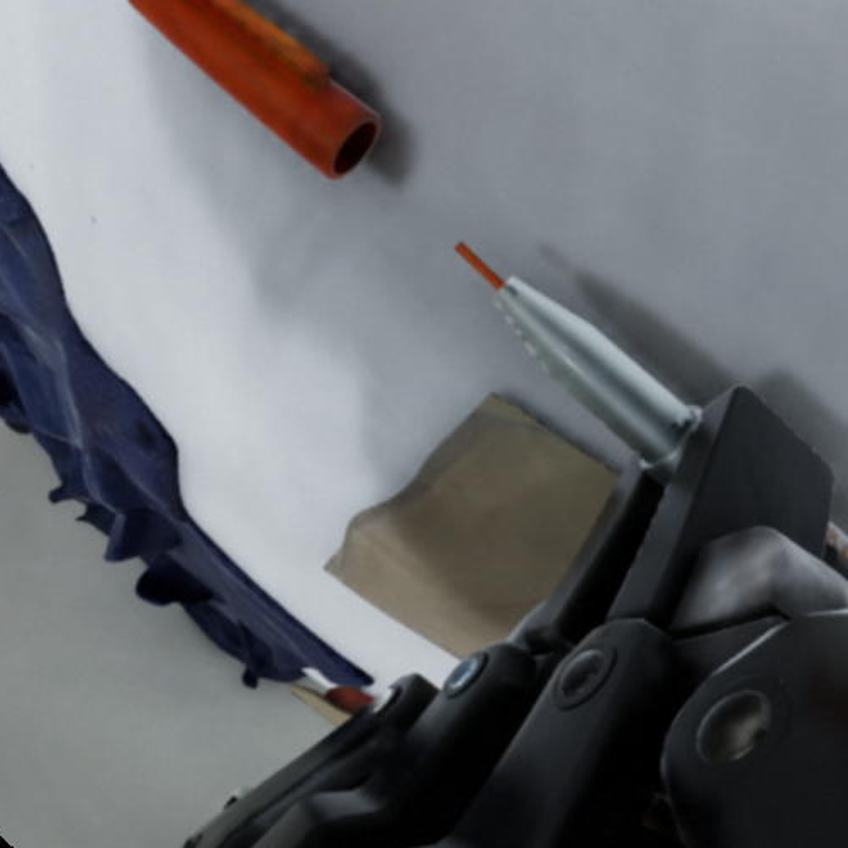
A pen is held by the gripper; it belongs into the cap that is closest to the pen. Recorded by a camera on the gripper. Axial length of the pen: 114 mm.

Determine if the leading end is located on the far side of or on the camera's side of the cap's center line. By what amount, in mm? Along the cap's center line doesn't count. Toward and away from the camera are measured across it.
Camera's side, 7.2 mm

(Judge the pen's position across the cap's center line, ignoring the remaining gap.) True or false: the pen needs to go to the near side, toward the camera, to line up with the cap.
False

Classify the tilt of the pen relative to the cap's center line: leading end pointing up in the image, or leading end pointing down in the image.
Up

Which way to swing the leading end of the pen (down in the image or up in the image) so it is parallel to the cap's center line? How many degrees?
Down, 7 degrees

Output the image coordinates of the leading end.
(457, 245)

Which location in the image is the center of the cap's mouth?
(355, 148)

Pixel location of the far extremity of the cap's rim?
(363, 155)

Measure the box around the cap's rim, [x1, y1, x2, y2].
[333, 121, 376, 174]

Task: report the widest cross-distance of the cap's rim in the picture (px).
63 px

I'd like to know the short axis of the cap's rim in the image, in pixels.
24 px

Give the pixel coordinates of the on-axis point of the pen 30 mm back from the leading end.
(625, 399)

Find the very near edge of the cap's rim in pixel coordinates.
(345, 140)

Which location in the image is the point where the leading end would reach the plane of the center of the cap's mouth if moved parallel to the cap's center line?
(331, 147)

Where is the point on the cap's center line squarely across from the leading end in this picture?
(472, 237)
